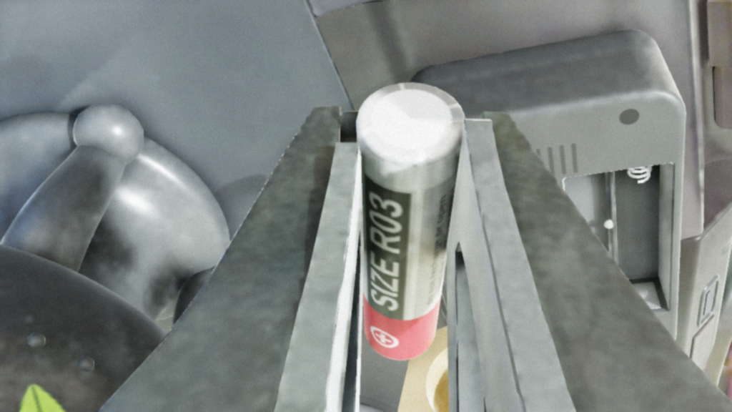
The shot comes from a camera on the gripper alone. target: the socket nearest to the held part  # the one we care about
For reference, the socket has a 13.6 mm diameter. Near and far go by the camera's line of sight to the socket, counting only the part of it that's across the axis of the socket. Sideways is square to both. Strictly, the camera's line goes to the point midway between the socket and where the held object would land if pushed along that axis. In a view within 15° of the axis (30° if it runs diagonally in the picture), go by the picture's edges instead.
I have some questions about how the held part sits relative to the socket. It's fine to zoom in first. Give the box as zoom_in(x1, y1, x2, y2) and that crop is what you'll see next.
zoom_in(210, 42, 580, 412)
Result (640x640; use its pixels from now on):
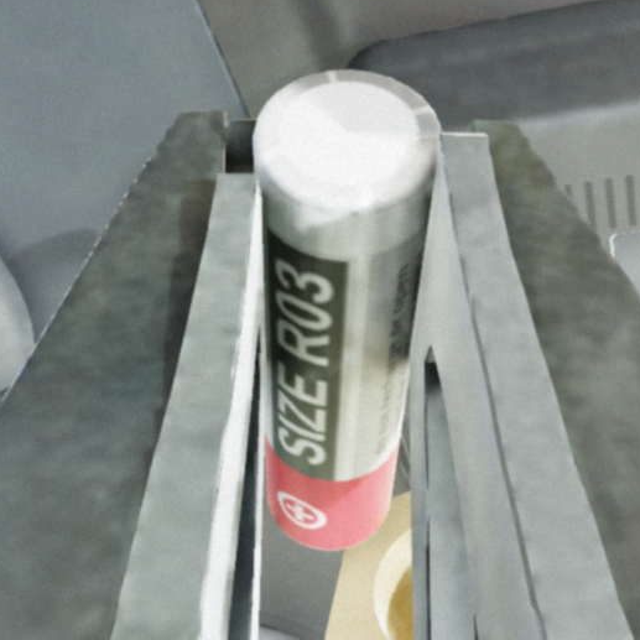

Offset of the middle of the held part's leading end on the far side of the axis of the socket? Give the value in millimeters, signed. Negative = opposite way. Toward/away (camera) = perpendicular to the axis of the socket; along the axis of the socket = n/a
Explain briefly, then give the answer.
Leading end at [328, 501], socket at [452, 590]
Gap along the axis ≈ 8.7 mm
Pushed straight in, it lands at [351, 542]
Its miss has a component of 88.7 px away from the camera
Scale that way ≈ 10.81 px/mm
Offset = 88.7 / 10.81 = 8.2 mm
Answer: +8.2

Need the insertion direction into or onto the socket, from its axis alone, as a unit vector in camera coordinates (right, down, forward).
[0.28, 0.56, 0.78]

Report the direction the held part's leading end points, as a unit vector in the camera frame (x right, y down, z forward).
[0.02, 0.59, 0.81]

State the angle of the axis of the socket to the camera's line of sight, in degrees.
22°

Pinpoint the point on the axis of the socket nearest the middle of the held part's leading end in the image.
[434, 550]
